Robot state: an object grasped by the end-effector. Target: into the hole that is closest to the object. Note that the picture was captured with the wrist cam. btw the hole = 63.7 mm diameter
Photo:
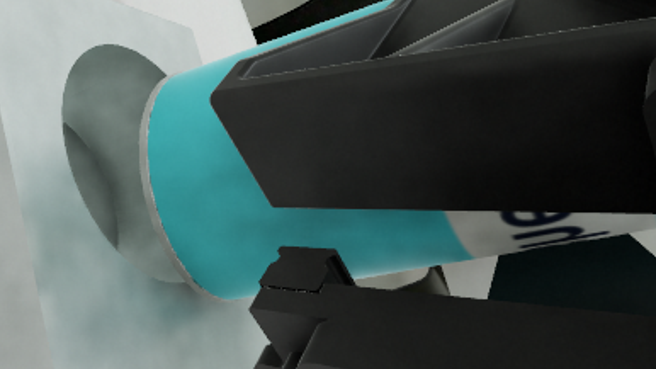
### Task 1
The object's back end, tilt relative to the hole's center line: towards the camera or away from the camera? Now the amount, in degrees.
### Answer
1° towards
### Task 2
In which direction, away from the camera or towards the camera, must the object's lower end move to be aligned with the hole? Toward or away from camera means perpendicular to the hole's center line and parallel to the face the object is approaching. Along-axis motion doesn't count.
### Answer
Towards
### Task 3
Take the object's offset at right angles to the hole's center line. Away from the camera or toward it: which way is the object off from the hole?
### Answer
away
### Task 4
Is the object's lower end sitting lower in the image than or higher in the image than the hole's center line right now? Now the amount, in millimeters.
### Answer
12.0 mm lower
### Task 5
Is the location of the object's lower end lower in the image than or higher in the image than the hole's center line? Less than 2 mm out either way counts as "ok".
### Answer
Lower
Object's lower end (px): (209, 183)
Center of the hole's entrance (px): (152, 157)
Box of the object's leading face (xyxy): [138, 73, 265, 303]
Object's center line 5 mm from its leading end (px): (225, 179)
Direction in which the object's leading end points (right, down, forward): [-0.85, 0.28, 0.45]
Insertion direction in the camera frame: [-0.82, 0.38, 0.42]
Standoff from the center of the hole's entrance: 3.8 mm
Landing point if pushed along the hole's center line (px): (198, 187)
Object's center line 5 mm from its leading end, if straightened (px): (224, 177)
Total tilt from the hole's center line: 6°
